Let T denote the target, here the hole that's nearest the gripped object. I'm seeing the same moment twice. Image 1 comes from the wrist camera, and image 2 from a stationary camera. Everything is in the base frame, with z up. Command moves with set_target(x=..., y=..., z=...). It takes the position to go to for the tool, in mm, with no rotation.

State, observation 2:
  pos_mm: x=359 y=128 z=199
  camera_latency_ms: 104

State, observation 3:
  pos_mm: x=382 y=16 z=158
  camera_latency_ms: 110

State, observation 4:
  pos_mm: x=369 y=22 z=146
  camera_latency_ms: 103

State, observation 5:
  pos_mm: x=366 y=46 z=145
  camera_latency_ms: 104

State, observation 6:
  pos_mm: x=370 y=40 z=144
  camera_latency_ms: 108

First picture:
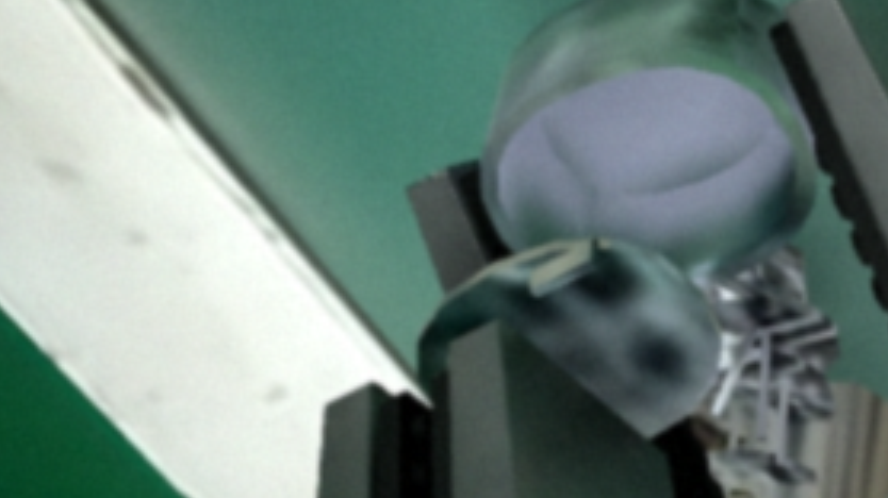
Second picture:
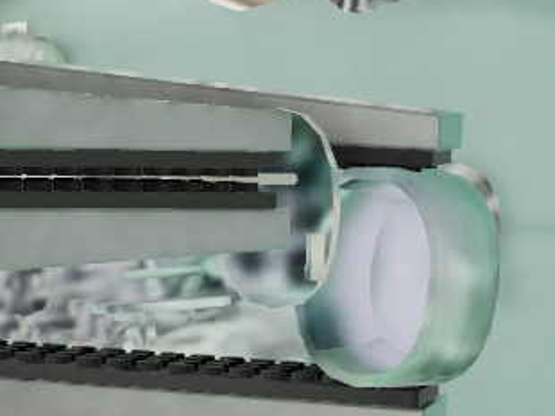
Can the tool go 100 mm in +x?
set_target(x=470, y=40, z=144)
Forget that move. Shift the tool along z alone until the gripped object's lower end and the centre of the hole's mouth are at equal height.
set_target(x=370, y=40, z=131)
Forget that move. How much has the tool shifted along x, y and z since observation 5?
x=4 y=-6 z=-1
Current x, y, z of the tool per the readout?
x=370 y=40 z=144
